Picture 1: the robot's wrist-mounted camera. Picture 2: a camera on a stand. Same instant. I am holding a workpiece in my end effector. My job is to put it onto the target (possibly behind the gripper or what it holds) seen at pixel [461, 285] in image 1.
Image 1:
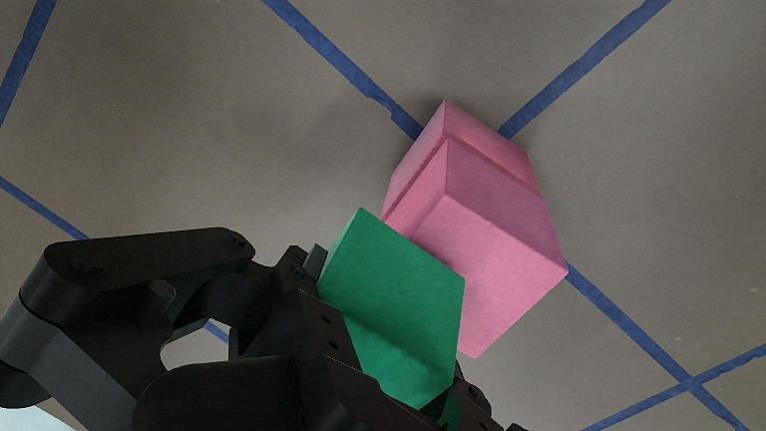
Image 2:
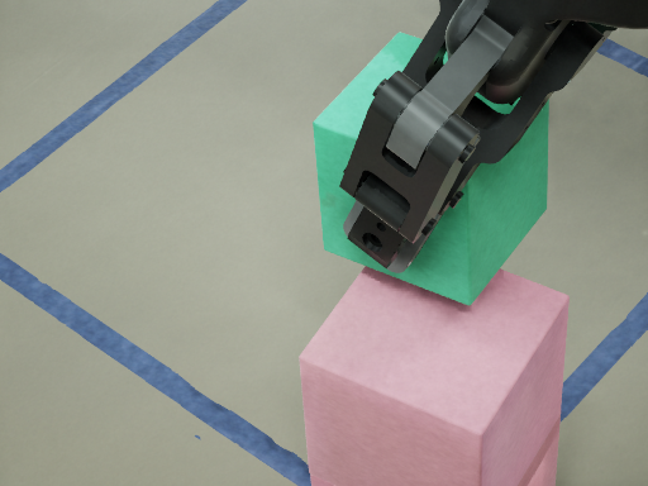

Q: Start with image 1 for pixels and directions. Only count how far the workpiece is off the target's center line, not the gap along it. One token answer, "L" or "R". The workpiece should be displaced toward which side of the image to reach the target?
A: R
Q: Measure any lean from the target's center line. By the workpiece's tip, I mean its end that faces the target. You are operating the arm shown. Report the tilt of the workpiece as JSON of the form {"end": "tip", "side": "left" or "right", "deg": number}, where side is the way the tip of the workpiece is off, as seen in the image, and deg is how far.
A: {"end": "tip", "side": "right", "deg": 5}
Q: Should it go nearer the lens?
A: No
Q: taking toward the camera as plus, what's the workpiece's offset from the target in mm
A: +0.6 mm
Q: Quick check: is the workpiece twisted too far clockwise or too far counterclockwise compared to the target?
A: clockwise
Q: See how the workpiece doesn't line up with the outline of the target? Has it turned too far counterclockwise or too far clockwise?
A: clockwise
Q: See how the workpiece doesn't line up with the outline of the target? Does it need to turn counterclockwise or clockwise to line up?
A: counterclockwise
